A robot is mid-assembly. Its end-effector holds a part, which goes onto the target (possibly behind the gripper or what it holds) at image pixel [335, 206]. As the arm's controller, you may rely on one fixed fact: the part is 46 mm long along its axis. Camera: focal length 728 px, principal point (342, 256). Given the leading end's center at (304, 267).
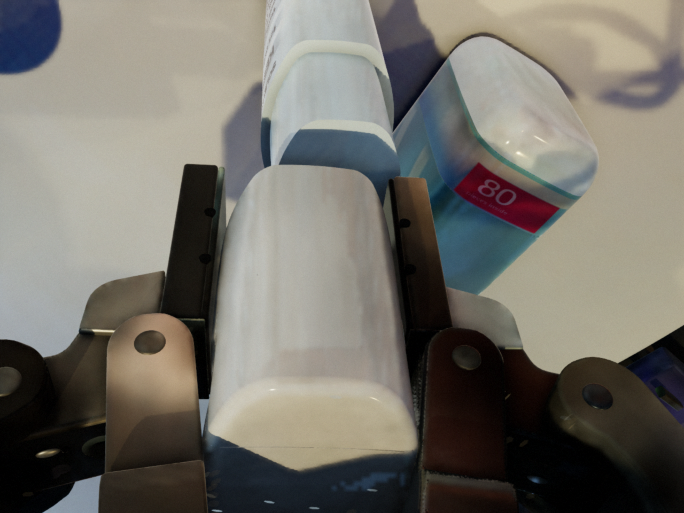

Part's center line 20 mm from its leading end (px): (305, 351)
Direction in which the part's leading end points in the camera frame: [-0.05, -0.67, 0.74]
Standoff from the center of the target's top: 17.9 mm
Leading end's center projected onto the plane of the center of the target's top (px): (301, 206)
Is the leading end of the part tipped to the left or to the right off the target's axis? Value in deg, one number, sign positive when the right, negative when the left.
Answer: +2
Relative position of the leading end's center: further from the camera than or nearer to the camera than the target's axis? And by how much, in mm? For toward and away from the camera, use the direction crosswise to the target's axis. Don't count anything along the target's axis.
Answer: 0.6 mm nearer
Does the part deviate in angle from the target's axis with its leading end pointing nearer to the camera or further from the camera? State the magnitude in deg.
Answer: 0°
